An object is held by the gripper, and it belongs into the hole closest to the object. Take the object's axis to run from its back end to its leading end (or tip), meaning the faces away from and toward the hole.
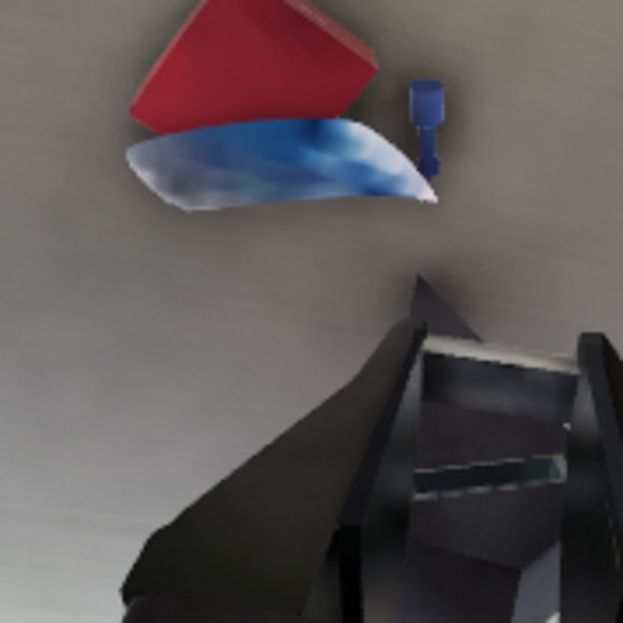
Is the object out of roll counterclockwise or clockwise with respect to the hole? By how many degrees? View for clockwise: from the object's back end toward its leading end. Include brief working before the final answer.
Across its leading end, its midline runs from (420, 391) to (575, 415)
Matched to the hole, that would run from (420, 409) to (571, 398)
So it's rolled about 22° clockwise
Answer: clockwise, 22 degrees
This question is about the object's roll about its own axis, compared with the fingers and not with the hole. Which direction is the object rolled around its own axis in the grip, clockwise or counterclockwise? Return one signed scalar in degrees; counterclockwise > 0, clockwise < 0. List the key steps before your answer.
Across its leading end, its midline runs from (420, 391) to (575, 415)
Square in the fingers, that would run from (419, 395) to (575, 412)
So it's rolled about 4° clockwise
Answer: -4
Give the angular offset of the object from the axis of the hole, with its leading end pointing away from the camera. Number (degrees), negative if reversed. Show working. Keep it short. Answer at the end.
Leading end at (497, 403)
10 mm back along its center line: (503, 359)
If it were straight, that would be at (503, 363)
The difference has a component of 3.9 px away from the camera
At about 3.36 px/mm, that's 3.9 / 3.36 = 1.2 mm
Its back end leans asin(1.2 / 10) = 7° that way, so its leading end points toward the camera
Answer: -7
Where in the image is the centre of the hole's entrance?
(487, 476)
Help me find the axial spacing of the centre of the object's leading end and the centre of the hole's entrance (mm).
20.3 mm
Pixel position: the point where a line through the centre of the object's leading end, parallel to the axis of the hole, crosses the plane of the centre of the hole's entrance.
(488, 476)
